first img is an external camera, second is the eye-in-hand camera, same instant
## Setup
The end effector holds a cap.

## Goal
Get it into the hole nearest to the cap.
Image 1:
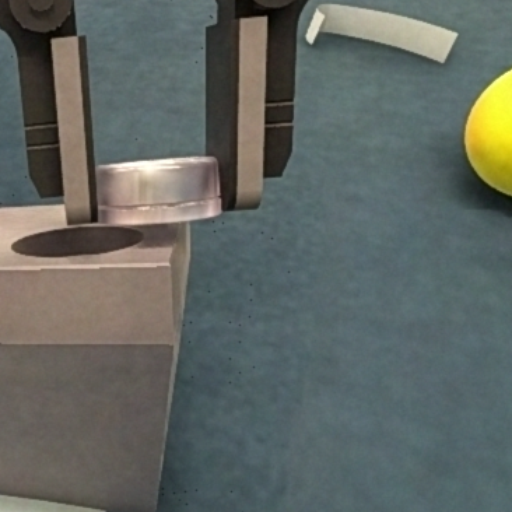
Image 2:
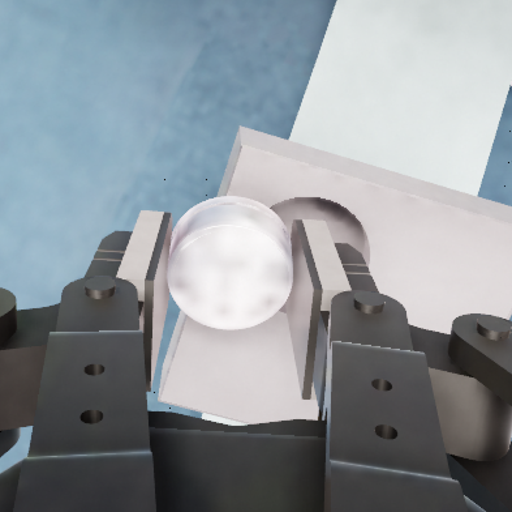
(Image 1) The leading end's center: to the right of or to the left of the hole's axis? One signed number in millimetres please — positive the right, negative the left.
18

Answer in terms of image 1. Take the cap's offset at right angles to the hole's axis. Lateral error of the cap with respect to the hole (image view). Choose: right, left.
Right

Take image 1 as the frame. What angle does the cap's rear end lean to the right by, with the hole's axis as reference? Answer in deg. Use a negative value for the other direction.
0

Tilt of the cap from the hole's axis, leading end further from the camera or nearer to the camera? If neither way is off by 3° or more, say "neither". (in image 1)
Nearer
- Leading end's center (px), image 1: [155, 217]
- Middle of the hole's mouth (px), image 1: [76, 240]
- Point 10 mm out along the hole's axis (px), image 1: [73, 196]
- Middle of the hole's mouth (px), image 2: [305, 257]
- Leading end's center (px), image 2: [230, 251]
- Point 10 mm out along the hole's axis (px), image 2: [310, 277]
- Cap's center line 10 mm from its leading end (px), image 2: [230, 274]
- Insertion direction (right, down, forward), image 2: [0.00, -0.32, 0.95]
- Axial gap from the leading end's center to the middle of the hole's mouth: 4 mm
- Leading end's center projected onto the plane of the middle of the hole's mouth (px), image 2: [230, 243]
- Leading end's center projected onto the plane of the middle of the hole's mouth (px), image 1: [156, 235]
